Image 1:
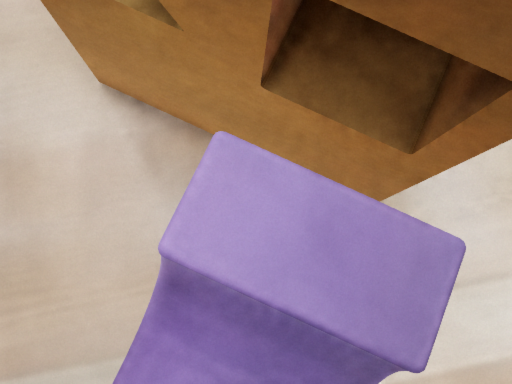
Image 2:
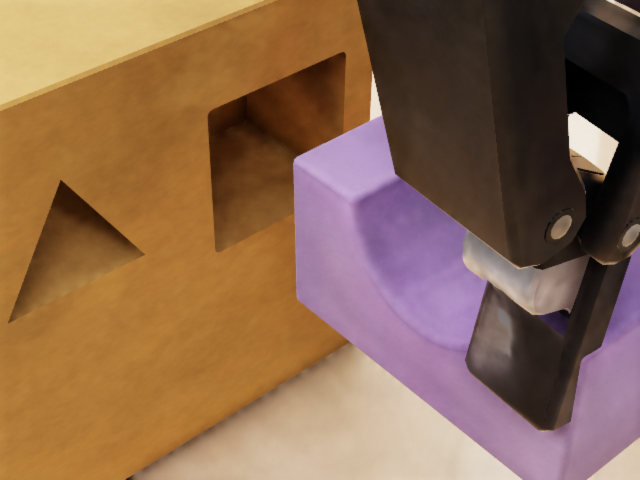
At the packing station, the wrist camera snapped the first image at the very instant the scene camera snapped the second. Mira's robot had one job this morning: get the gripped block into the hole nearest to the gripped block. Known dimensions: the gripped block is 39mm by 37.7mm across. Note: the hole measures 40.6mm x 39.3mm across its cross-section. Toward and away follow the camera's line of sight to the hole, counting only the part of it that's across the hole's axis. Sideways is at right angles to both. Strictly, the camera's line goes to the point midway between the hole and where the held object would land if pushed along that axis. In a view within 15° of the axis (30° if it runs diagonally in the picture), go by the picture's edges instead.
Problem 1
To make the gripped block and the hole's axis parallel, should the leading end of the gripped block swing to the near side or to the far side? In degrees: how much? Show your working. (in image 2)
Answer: If it were straight, the gripped block would be seen about 55° from end-on
It's seen about 54° from end-on
Its rear end leans 55 - 54 = 1° to the near side, so its leading end points to the far side
Final answer: near side, 1°

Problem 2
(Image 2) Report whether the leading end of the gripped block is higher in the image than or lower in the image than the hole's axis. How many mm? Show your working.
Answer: Leading end at (358, 196), hole at (279, 153)
Gap along the axis ≈ 25.7 mm
Pushed straight in, it lands at (285, 142)
Its miss has a component of 11.7 px toward the top of the picture
Scale that way ≈ 4.31 px/mm
Offset = 11.7 / 4.31 = 2.7 mm
Final answer: higher, 2.7 mm

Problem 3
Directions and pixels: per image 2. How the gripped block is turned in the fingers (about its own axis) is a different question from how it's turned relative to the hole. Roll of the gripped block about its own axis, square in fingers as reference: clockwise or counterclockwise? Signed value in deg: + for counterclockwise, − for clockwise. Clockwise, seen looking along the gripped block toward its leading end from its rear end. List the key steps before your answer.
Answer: Across its leading end, its midline runs from (292, 232) to (420, 163)
Square in the fingers, that would run from (293, 218) to (418, 177)
So it's rolled about 11° counterclockwise
Final answer: 11

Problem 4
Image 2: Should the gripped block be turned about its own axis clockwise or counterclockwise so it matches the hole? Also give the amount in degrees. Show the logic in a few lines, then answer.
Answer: Across its leading end, its midline runs from (292, 232) to (420, 163)
Matched to the hole, that would run from (292, 232) to (420, 163)
So it's rolled about 0°
Final answer: 0°

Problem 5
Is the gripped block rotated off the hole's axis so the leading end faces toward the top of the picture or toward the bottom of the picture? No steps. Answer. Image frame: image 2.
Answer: down

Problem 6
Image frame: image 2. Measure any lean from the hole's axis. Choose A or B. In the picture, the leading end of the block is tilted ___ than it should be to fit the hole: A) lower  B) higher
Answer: A
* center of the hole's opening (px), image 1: (358, 86)
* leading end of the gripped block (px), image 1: (315, 207)
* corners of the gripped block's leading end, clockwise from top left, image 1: (216, 124), (473, 240), (376, 258), (220, 186)
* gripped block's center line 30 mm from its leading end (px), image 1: (245, 371)
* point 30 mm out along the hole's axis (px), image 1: (296, 226)
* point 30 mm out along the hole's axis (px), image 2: (366, 217)
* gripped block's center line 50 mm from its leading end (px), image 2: (531, 314)
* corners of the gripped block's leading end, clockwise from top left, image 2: (290, 156), (424, 90), (416, 230), (294, 300)
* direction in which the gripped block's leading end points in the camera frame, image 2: [-0.65, -0.48, 0.59]
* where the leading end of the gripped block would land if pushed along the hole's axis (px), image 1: (369, 84)

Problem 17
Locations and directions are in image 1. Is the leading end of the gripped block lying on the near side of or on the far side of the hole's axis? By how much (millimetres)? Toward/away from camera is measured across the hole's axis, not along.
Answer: near side, 2.3 mm

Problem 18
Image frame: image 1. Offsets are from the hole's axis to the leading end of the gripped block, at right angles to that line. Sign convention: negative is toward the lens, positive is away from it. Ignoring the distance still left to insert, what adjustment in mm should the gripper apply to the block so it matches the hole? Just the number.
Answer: 2.3
